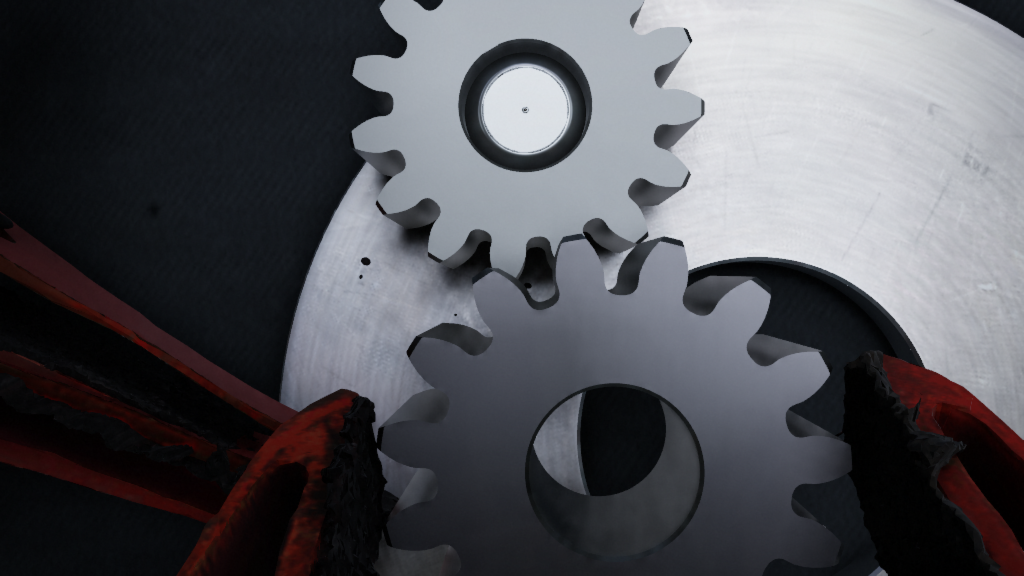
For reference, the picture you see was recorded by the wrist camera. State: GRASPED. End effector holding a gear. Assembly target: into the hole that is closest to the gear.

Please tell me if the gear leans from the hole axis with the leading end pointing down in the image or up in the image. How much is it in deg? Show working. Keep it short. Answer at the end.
Leading end at (598, 428)
20 mm back along its center line: (610, 461)
If it were straight, that would be at (614, 456)
The difference has a component of 5.3 px down in the image
At about 10.75 px/mm, that's 5.3 / 10.75 = 0.5 mm
Its back end leans asin(0.5 / 20) = 1° that way, so its leading end points up in the image
So: up, 1°

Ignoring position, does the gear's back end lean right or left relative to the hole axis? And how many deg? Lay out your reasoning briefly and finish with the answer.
Leading end at (598, 428)
20 mm back along its center line: (610, 461)
If it were straight, that would be at (614, 456)
The difference has a component of 4.0 px left
At about 10.74 px/mm, that's 4.0 / 10.74 = 0.4 mm
Its back end leans asin(0.4 / 20) = 1° that way, so its leading end points right
So: left, 1°

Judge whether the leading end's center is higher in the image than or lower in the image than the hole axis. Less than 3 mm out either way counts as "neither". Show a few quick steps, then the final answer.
Leading end at (598, 428), hole at (757, 437)
Gap along the axis ≈ 30.5 mm
Pushed straight in, it lands at (582, 401)
Its miss has a component of 35.9 px up in the image
Scale that way ≈ 7.02 px/mm
Offset = 35.9 / 7.02 = 5.1 mm
So: higher
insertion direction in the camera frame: [0.01, 0.01, 1.00]
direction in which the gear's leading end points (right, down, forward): [0.03, -0.02, 1.00]
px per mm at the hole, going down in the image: 7.0
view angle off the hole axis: 15°
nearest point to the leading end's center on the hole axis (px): (819, 474)
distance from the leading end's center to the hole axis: 25.4 mm
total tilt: 2°
